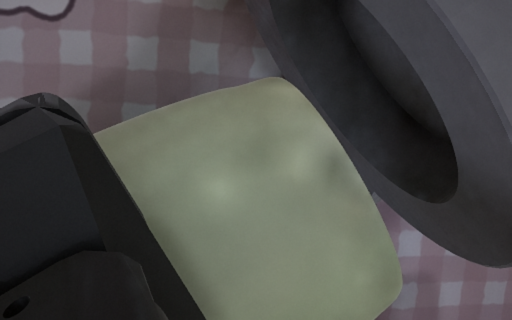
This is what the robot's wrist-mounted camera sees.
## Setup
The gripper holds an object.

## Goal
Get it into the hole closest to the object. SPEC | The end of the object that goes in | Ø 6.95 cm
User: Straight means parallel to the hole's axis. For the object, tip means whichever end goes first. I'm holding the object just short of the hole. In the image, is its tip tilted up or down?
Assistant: Down
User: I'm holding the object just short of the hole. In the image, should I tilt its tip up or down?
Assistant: Up
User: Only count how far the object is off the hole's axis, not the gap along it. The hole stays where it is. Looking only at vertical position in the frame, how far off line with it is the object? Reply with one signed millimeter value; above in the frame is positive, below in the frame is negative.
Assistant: -16.6 mm
